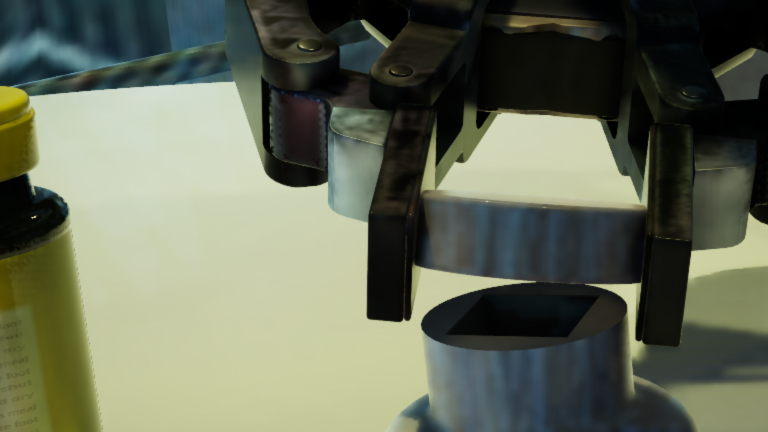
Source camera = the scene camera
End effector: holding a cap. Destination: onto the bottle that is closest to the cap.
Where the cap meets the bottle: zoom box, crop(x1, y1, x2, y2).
crop(330, 70, 690, 430)
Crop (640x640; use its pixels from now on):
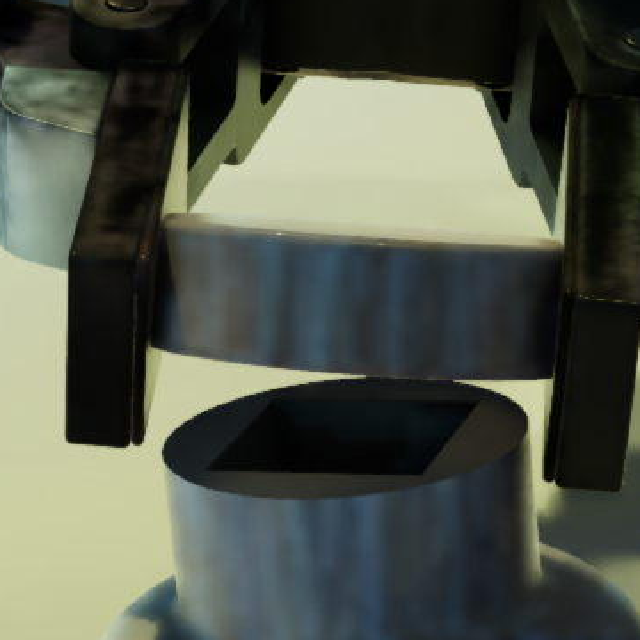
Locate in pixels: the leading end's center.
x=354, y=358
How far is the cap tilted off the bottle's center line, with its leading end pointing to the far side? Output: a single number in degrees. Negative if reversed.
-13.1
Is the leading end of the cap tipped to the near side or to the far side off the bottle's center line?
near side
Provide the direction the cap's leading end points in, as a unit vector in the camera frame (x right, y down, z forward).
[-0.07, 1.00, 0.05]
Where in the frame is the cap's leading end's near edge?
x=365, y=376
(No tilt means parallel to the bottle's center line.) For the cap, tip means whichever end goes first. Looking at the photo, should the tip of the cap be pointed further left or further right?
It should be pointed further right.
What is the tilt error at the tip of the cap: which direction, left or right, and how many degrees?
Left, 9.4°
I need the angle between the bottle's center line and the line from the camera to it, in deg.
71.2°
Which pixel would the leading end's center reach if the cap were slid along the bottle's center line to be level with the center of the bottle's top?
x=361, y=434
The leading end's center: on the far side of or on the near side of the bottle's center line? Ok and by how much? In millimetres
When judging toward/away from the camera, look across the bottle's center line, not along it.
near side, 0.2 mm
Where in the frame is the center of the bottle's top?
x=344, y=435
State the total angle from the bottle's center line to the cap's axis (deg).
16.1°
